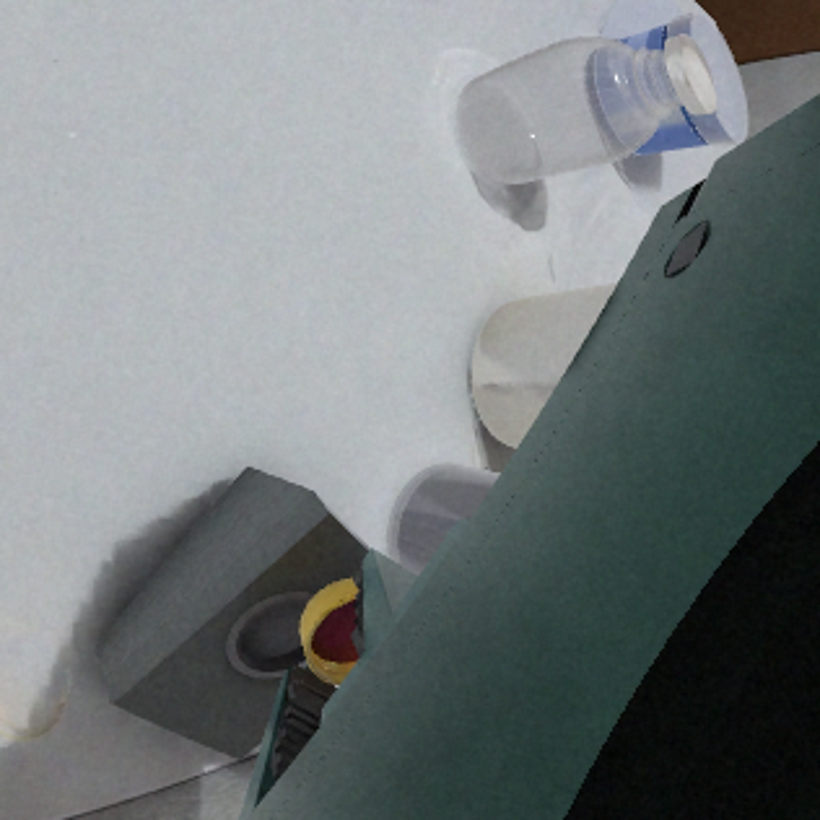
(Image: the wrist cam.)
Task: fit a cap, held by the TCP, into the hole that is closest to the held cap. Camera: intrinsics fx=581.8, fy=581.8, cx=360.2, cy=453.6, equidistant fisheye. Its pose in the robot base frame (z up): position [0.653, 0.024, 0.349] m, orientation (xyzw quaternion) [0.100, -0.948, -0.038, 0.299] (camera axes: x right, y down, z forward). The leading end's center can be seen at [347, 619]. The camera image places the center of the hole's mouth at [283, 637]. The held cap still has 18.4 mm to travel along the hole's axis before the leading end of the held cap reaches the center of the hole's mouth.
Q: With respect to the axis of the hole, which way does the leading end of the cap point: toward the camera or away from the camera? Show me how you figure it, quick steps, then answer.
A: If it were straight, the cap would be seen about 49° from end-on
It's seen about 38° from end-on
Its rear end leans 49 - 38 = 11° toward the camera, so its leading end points away from the camera
Final answer: away
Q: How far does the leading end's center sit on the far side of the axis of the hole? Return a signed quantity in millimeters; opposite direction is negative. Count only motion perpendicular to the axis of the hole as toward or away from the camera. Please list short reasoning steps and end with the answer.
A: Leading end at [347, 619], hole at [283, 637]
Gap along the axis ≈ 18.4 mm
Pushed straight in, it lands at [319, 576]
Its miss has a component of 36.0 px toward the camera
Scale that way ≈ 2.49 px/mm
Offset = 36.0 / 2.49 = 14.5 mm
Final answer: -14.5
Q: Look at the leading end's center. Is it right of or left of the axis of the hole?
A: right
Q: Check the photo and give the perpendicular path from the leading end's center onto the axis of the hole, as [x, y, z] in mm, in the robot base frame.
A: [3.1, 21.1, -7.3]
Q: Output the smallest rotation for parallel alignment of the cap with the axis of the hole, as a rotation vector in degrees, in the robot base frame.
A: [-7, -9, 3]
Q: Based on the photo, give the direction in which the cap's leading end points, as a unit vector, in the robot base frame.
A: [-0.21, -0.20, -0.96]
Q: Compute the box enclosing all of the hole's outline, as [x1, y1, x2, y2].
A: [236, 599, 328, 671]
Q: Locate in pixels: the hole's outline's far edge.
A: [299, 663]
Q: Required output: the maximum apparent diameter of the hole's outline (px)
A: 97
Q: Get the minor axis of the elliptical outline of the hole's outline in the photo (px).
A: 65
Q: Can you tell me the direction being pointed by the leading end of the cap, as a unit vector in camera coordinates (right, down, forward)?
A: [-0.33, -0.28, 0.90]
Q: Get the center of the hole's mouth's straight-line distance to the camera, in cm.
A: 16.9 cm
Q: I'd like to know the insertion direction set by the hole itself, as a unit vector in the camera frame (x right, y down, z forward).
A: [-0.43, -0.43, 0.80]
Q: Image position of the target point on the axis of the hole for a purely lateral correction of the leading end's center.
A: [306, 683]
